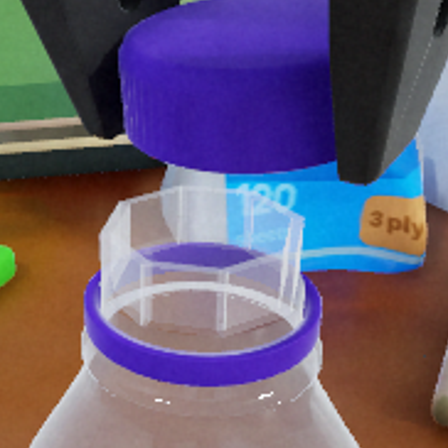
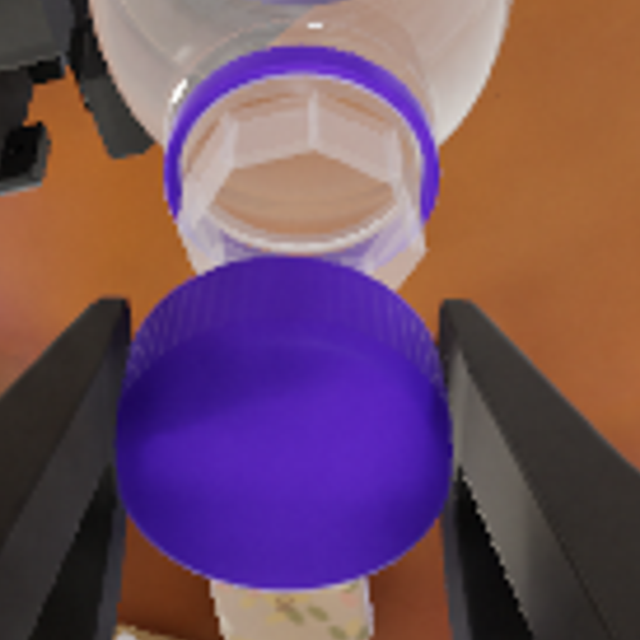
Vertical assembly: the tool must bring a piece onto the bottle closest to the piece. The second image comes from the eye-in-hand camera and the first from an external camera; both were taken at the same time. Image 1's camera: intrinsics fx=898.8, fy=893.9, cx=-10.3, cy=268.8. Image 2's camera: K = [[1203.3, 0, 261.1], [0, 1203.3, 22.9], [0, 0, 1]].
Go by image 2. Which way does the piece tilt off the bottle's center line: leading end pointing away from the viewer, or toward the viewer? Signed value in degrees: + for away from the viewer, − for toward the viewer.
+4.2

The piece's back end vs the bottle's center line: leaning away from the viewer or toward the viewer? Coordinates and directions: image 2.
toward

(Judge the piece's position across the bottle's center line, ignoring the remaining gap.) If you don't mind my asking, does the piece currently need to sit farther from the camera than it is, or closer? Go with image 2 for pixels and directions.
closer

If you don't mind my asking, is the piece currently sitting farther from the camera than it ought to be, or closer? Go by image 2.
farther

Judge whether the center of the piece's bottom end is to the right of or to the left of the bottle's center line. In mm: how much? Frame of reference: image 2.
left, 2 mm

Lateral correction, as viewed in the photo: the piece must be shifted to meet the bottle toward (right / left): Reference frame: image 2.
Right
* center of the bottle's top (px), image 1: (201, 225)
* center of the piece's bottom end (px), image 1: (249, 120)
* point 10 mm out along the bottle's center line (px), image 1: (204, 147)
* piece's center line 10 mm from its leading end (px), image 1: (251, 39)
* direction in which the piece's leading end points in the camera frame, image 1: [0.13, 0.84, 0.52]
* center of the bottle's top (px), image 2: (302, 241)
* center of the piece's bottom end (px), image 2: (283, 384)
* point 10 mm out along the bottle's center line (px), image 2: (302, 311)
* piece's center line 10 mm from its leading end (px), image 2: (283, 464)
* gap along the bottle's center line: 11 mm
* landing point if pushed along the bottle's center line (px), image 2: (284, 303)
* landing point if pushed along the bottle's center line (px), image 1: (244, 203)

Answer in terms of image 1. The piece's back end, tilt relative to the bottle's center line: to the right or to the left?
left
